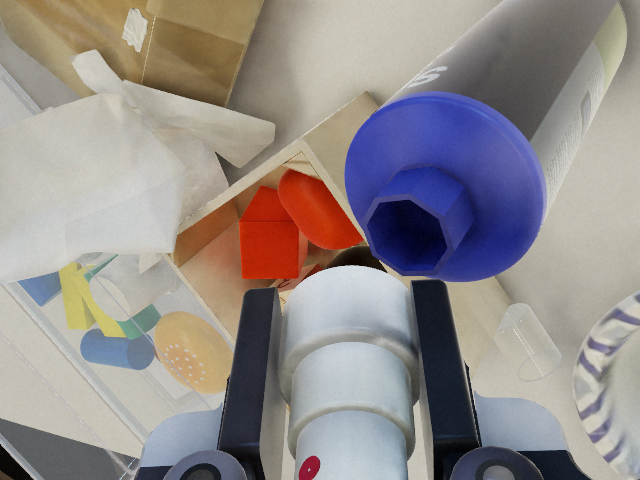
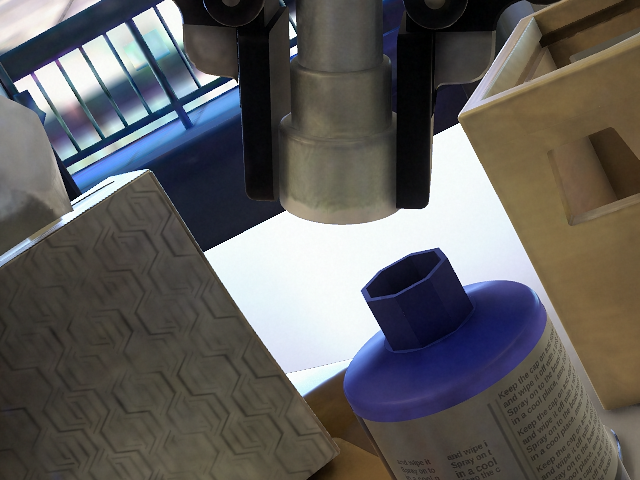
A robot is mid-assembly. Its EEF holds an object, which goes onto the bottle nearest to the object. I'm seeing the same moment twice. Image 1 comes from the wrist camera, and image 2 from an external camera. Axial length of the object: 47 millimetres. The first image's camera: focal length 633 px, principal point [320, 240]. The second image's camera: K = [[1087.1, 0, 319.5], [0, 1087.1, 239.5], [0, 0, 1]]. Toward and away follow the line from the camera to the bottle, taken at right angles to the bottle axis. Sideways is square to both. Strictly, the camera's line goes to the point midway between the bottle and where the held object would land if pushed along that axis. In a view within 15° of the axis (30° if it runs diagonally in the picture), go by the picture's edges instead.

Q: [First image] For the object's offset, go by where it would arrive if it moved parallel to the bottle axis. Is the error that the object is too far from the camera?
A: Yes
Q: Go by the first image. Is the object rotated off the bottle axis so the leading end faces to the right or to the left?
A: left
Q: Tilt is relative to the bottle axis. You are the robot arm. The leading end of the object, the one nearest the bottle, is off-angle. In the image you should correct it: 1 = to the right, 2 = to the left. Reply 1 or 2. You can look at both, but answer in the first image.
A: 1
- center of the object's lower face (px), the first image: [350, 318]
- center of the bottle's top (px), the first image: [406, 237]
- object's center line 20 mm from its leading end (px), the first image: [352, 394]
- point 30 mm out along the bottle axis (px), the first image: [343, 316]
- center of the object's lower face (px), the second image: [342, 199]
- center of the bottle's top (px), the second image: [403, 273]
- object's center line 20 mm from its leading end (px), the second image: [342, 111]
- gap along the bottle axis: 23.4 mm
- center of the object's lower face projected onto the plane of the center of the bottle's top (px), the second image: [391, 288]
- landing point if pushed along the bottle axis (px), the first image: [397, 258]
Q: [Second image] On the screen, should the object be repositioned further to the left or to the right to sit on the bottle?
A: It should be repositioned further to the right.
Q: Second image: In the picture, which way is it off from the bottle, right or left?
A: left
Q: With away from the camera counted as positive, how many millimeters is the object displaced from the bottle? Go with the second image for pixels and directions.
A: -5.4 mm
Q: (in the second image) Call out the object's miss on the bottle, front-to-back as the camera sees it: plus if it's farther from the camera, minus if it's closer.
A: -5.4 mm
